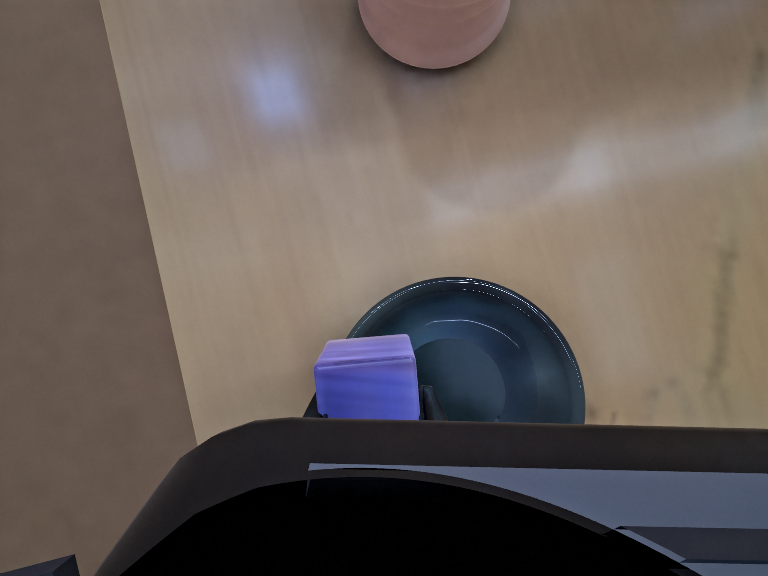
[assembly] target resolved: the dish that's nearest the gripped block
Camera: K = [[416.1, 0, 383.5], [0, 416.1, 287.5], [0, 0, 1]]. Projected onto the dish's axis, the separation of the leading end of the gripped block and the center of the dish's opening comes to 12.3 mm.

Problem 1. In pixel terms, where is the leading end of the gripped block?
[371, 382]
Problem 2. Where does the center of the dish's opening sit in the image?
[455, 405]
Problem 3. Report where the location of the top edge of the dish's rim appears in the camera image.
[455, 290]
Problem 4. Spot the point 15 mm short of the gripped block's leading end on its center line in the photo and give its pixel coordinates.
[370, 399]
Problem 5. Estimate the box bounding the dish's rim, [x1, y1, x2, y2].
[341, 291, 570, 521]
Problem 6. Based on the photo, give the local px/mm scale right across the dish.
2.8
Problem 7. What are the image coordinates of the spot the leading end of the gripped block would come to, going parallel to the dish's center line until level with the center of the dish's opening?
[373, 375]
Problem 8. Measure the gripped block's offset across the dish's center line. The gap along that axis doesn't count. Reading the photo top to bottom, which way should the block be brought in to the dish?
Toward the bottom
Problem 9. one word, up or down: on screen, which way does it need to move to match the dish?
down
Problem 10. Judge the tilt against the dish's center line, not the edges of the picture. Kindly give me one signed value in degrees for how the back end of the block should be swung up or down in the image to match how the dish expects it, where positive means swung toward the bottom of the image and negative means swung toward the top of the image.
-8°
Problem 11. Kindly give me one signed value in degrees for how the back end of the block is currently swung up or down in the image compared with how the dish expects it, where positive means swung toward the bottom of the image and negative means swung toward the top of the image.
+8°
